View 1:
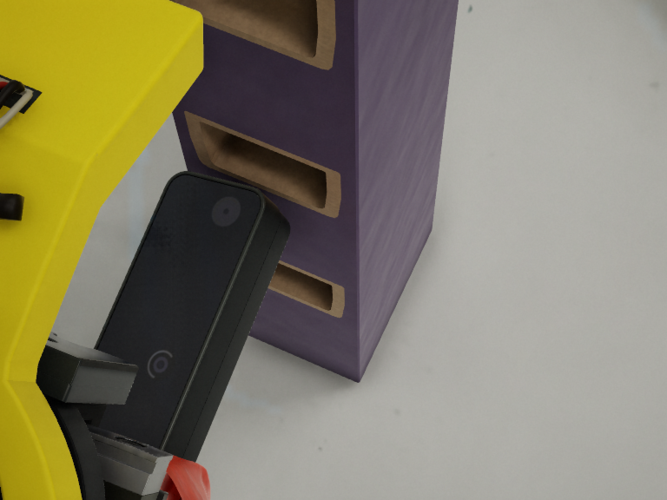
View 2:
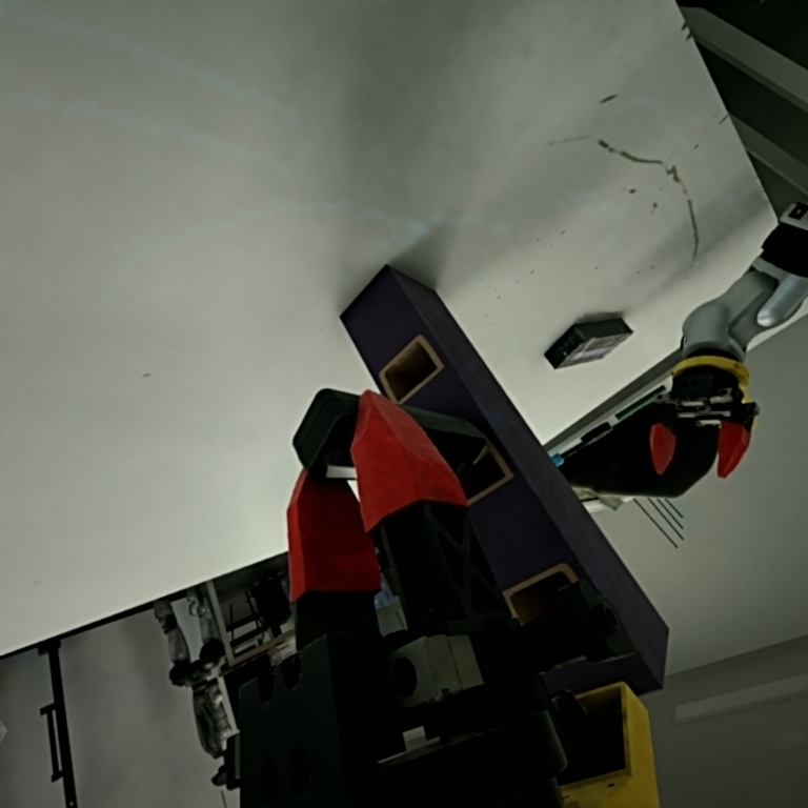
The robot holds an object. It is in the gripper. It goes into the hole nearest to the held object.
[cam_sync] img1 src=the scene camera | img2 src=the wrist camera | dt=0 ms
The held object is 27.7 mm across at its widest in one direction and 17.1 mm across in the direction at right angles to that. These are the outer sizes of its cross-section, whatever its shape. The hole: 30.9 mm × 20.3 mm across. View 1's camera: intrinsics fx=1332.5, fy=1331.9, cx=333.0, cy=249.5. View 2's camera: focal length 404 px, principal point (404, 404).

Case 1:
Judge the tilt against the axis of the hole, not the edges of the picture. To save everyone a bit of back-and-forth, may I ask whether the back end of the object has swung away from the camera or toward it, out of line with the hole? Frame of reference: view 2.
Away

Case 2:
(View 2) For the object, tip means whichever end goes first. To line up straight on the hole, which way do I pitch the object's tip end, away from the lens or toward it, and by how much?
Away from the lens, 6°

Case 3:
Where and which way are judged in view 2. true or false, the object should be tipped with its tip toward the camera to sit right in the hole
false

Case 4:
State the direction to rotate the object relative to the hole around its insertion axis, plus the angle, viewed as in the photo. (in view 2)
clockwise, 19°

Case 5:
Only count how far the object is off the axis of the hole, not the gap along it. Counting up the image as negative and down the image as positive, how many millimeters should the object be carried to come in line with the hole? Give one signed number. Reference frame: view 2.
+11.6 mm

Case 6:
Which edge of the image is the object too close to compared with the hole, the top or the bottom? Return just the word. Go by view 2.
top

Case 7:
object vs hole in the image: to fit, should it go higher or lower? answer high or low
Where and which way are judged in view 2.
low

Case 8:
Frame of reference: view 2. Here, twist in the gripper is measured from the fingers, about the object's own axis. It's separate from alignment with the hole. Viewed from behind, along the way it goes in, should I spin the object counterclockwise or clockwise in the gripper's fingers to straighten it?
clockwise

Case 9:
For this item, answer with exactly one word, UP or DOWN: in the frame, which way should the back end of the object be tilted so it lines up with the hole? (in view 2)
DOWN
